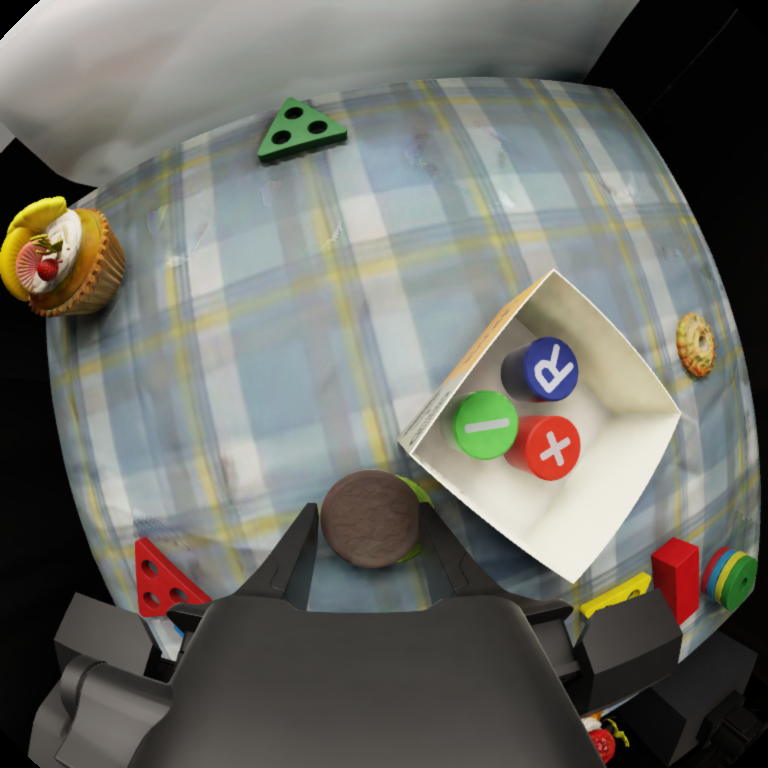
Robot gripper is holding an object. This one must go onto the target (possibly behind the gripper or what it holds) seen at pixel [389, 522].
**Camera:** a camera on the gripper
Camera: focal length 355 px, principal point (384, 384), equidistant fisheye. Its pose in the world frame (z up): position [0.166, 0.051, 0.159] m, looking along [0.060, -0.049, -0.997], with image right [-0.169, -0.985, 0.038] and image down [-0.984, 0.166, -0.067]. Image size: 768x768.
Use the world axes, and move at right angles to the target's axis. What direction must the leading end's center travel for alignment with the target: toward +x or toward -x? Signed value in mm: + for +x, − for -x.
-5.5
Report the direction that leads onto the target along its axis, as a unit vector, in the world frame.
[0.00, 0.00, -1.00]
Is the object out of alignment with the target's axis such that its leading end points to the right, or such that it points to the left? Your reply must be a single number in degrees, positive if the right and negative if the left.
-0.7
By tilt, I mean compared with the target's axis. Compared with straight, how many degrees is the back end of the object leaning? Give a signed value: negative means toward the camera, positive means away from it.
-7.7°
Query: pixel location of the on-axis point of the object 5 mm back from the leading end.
(371, 519)
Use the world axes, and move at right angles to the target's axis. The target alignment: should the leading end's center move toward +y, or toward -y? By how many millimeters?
-y, 7.8 mm
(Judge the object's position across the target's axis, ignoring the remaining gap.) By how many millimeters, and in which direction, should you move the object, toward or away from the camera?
4.8 mm away from the camera
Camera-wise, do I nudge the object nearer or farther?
farther
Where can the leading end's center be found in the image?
(371, 517)
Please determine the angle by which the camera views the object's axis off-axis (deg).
10.0°
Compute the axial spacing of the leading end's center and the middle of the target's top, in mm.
5.4 mm
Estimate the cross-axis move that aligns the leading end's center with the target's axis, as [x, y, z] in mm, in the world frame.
[-5.5, -7.8, 0.0]
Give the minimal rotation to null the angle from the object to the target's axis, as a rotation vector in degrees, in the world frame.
[-1, -8, 0]
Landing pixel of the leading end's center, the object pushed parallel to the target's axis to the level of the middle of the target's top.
(371, 514)
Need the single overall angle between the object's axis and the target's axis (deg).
7.7°
